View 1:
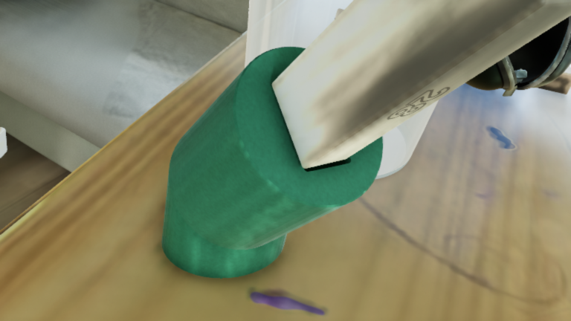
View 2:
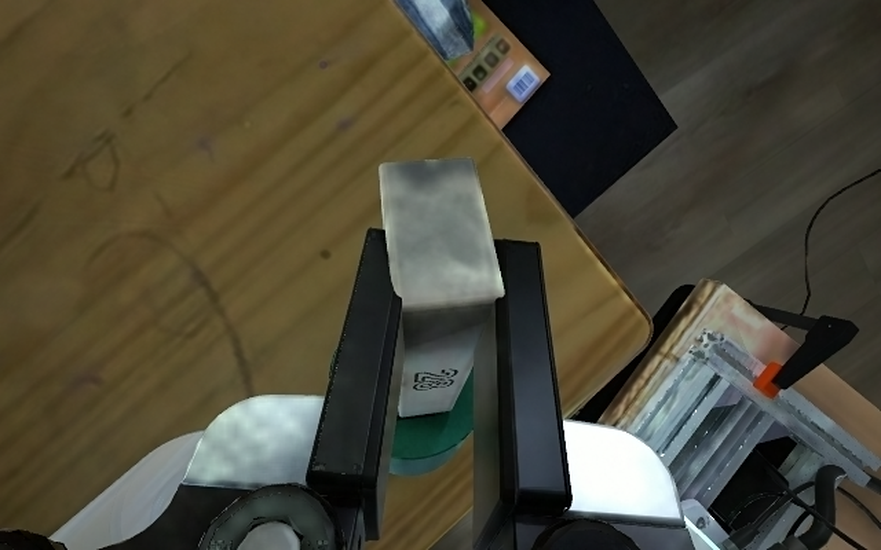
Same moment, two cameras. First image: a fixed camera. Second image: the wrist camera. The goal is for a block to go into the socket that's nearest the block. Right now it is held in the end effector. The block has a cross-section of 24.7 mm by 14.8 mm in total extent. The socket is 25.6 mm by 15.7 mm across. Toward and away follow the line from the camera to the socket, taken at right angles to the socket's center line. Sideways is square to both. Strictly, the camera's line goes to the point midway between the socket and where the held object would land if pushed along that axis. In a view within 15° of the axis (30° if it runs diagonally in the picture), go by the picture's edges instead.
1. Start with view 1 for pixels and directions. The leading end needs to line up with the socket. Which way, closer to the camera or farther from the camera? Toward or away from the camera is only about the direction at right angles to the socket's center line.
farther
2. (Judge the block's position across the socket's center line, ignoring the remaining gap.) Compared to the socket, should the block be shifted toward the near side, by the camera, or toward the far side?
Toward the far side, 2 mm.
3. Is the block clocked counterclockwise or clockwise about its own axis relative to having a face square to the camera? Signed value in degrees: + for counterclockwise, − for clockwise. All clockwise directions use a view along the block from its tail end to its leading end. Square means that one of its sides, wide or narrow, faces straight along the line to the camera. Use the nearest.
-23
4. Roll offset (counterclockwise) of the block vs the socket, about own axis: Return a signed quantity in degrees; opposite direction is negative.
+1
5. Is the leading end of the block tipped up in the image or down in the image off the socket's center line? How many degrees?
down, 1 degree
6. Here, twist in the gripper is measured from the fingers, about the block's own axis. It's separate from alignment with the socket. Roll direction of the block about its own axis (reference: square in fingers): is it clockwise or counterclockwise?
counterclockwise
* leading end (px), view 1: (308,121)
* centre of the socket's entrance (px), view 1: (313,123)
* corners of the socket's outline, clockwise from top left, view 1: (274,82), (321,77), (351,162), (305,172)
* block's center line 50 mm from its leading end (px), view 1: (435,19)
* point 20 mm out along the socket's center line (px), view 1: (356,91)
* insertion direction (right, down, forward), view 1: [-0.48, 0.33, 0.81]
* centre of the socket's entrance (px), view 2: (411,372)
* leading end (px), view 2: (420,370)
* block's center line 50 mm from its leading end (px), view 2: (429,299)
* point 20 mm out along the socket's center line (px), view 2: (411,350)
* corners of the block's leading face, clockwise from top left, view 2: (390,333), (439,327), (452,410), (399,418)
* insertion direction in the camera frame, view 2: [-0.06, 0.47, 0.88]
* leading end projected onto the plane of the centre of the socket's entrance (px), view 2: (420,372)
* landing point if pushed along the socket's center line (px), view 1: (305,124)
